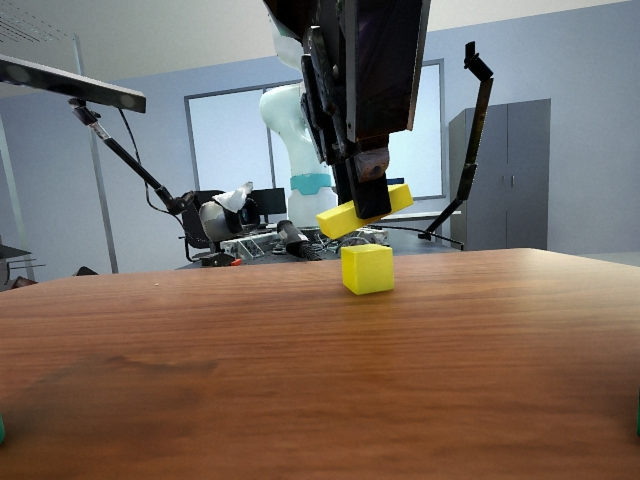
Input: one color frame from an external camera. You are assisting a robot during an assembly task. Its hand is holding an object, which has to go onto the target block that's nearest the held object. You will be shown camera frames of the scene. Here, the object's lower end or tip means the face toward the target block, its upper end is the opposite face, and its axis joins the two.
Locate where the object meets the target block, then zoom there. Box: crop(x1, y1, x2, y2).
crop(280, 120, 450, 290)
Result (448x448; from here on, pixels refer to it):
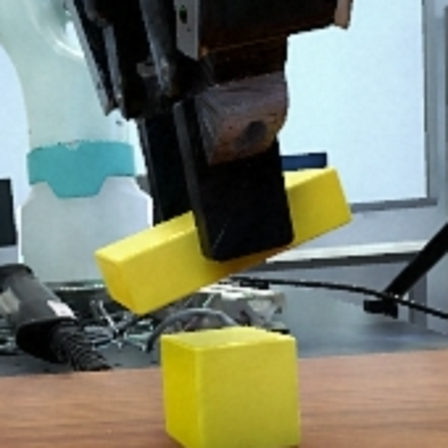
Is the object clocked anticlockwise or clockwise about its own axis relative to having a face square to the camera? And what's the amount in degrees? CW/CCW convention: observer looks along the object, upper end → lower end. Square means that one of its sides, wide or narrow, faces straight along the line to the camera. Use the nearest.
20° anticlockwise
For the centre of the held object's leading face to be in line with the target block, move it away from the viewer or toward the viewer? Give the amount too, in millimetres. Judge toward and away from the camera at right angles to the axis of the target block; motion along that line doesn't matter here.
Unclear from this view: somewhere between 1 mm away and 22 mm away. I'd look again from closer, or from another side.
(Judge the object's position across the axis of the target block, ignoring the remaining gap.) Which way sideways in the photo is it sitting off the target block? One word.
right
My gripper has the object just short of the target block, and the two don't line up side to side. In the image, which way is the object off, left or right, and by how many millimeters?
Right, 2 mm
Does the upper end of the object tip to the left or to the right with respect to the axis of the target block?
left
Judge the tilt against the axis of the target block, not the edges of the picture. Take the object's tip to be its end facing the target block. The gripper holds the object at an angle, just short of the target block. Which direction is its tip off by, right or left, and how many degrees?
Right, 15 degrees
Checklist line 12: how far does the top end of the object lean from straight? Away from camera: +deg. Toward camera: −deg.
-12°
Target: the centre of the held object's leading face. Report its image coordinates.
[226, 263]
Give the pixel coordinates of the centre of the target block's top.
[224, 335]
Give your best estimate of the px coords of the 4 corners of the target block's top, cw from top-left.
[157, 334], [249, 324], [299, 335], [193, 348]
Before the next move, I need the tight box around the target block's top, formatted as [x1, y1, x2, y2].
[157, 324, 299, 348]
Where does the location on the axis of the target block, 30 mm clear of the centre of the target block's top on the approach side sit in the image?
[218, 226]
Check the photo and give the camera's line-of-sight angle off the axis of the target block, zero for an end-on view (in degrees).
82
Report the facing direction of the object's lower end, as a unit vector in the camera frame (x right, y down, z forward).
[0.36, 0.90, 0.24]
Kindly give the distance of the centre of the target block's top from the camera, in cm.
17.5 cm
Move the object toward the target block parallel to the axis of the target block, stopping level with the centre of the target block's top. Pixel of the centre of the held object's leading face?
[230, 337]
